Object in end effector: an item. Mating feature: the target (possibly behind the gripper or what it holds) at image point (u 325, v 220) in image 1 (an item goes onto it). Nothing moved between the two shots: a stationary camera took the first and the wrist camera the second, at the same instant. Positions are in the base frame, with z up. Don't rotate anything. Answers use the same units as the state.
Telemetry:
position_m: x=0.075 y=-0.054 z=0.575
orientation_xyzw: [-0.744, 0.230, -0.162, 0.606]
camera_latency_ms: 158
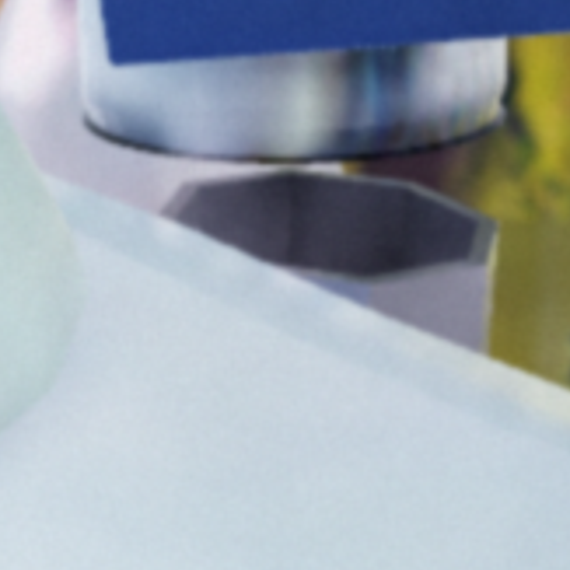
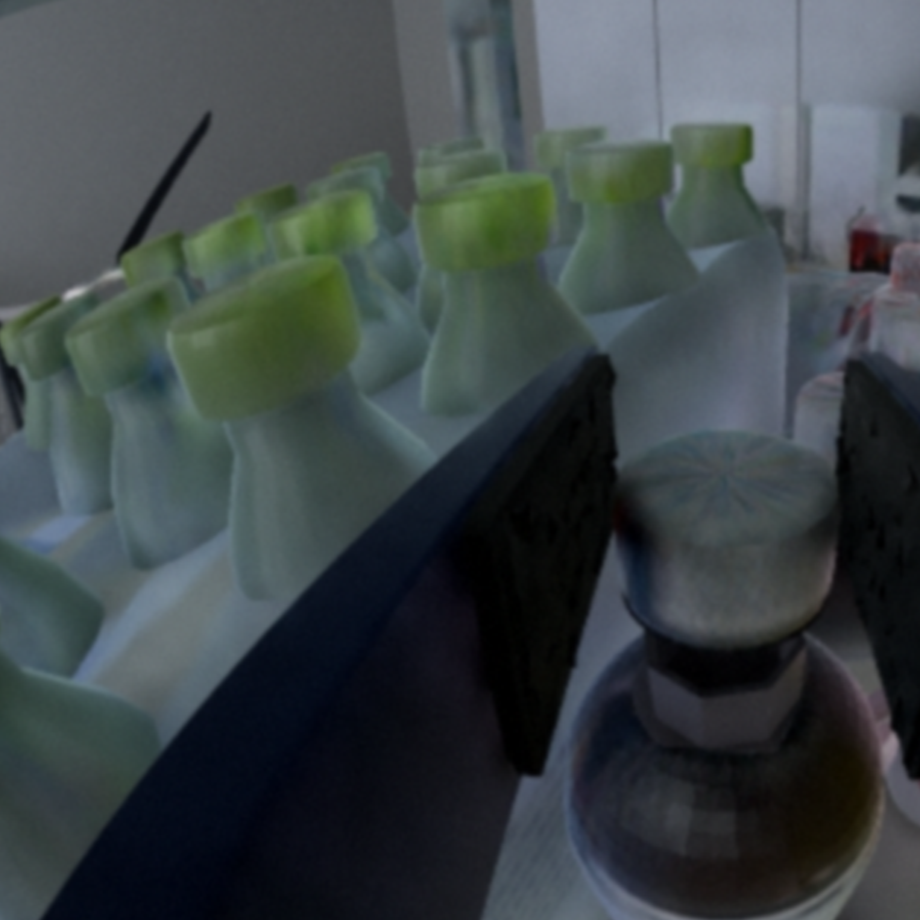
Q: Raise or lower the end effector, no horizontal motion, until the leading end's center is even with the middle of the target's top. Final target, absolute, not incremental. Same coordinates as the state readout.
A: x=0.075 y=-0.054 z=0.567
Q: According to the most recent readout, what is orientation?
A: [-0.744, 0.230, -0.162, 0.606]
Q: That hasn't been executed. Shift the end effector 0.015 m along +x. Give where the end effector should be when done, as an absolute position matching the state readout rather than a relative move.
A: x=0.090 y=-0.054 z=0.575
